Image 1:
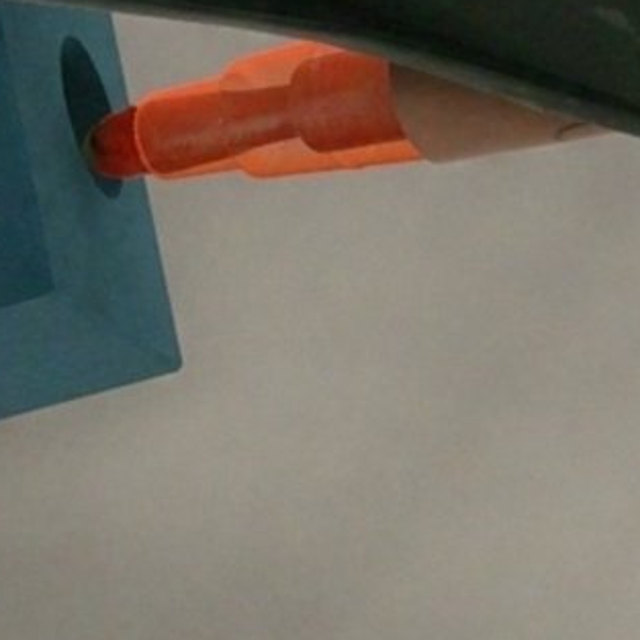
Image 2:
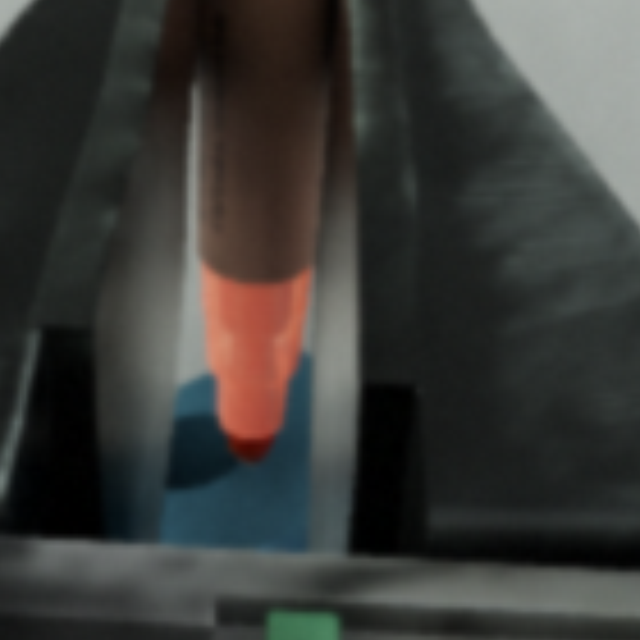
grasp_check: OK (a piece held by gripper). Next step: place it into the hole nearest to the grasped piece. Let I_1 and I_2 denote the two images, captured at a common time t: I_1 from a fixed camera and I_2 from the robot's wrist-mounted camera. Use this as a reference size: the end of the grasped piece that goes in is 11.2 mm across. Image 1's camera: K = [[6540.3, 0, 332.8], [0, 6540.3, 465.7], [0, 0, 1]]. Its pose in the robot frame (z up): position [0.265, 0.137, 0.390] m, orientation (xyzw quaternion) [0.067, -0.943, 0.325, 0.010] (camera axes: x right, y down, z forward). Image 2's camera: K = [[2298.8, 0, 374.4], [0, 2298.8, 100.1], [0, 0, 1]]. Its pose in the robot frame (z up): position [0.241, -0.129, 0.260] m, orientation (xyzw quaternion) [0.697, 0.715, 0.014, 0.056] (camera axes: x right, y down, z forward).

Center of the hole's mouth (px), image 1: (91, 117)
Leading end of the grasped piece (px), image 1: (84, 154)
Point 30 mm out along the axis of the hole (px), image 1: (499, 2)
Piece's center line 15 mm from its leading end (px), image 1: (274, 116)
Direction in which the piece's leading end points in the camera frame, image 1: [-0.87, 0.15, 0.47]
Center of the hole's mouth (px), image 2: (188, 451)
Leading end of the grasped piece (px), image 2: (250, 459)
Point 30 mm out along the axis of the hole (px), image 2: (119, 186)
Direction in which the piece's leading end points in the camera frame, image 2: [-0.06, 0.80, 0.60]
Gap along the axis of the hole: 0.0006 m
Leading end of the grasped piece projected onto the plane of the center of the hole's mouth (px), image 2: (252, 465)
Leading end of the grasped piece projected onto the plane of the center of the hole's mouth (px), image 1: (76, 156)

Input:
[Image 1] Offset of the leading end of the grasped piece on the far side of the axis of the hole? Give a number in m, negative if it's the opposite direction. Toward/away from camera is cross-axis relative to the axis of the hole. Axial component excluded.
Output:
-0.0069

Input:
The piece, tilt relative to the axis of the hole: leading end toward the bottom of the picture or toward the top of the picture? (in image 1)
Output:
Up

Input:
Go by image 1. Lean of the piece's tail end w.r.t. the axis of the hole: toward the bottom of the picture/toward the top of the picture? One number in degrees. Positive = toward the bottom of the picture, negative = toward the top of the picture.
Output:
4

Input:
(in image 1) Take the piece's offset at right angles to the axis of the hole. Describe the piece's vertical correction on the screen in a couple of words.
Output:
Move it up

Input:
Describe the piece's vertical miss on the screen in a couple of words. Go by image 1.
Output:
Too far down

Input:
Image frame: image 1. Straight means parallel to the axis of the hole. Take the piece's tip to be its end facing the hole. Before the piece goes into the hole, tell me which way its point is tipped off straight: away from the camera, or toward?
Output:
Away

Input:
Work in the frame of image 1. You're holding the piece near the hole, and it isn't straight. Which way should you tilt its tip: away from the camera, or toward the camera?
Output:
toward
